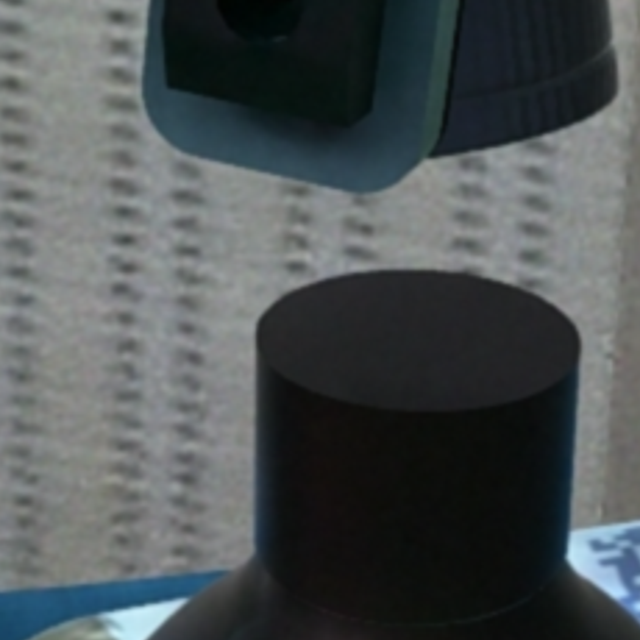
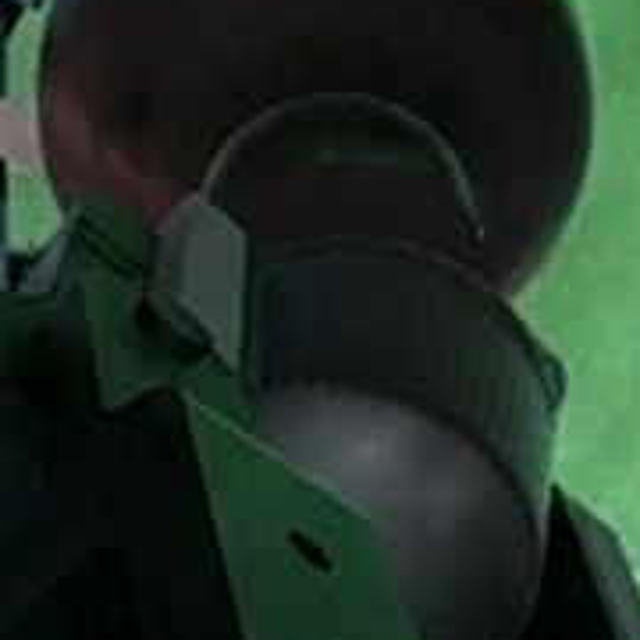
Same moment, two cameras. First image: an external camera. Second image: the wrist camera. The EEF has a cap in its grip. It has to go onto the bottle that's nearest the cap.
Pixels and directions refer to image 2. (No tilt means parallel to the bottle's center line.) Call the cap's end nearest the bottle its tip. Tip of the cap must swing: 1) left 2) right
1

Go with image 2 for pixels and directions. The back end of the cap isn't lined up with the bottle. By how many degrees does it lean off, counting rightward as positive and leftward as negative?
-12°

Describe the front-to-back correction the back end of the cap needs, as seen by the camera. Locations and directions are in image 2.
Leaning toward the camera
